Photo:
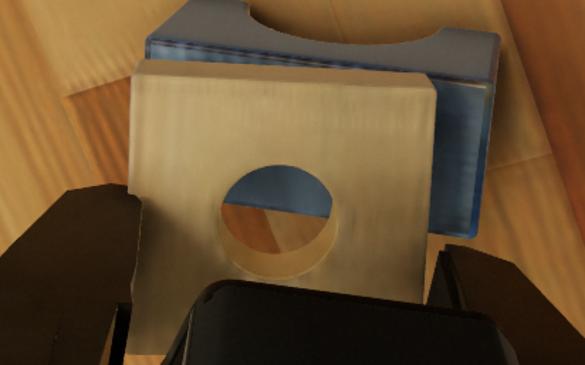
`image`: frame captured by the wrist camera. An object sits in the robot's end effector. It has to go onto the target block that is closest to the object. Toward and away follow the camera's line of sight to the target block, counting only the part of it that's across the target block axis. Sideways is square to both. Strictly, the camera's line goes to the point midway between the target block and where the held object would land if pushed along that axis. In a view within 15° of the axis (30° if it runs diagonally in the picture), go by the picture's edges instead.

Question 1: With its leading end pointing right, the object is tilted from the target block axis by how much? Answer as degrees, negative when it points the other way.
-10
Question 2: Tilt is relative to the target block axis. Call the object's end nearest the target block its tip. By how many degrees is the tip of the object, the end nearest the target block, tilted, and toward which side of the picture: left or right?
10° to the left
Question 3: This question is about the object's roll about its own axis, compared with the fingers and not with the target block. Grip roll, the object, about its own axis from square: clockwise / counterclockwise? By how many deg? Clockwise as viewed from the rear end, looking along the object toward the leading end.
counterclockwise, 7°
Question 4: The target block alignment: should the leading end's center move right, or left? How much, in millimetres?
right, 0.2 mm
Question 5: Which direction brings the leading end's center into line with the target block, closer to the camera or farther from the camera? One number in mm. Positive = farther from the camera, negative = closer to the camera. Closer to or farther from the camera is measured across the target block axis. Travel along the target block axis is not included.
-0.4
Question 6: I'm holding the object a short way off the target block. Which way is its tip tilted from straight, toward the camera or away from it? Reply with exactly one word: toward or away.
away
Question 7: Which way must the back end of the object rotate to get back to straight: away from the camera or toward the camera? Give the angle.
Away from the camera, 12°
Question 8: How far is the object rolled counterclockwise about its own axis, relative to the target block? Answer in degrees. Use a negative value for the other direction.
1
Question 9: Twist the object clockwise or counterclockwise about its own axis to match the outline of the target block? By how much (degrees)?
clockwise, 1°
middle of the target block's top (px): (310, 139)
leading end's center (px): (278, 197)
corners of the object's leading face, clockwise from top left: (137, 57), (428, 69), (410, 328), (129, 325)
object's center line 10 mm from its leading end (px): (280, 220)
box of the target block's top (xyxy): [137, 35, 496, 244]
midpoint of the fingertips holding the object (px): (281, 279)
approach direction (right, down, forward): [0.15, -0.26, 0.95]
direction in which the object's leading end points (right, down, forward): [-0.10, -0.16, 0.98]
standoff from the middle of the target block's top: 22.8 mm
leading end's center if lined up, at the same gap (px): (280, 195)
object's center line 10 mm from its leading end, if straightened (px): (262, 226)
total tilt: 16°
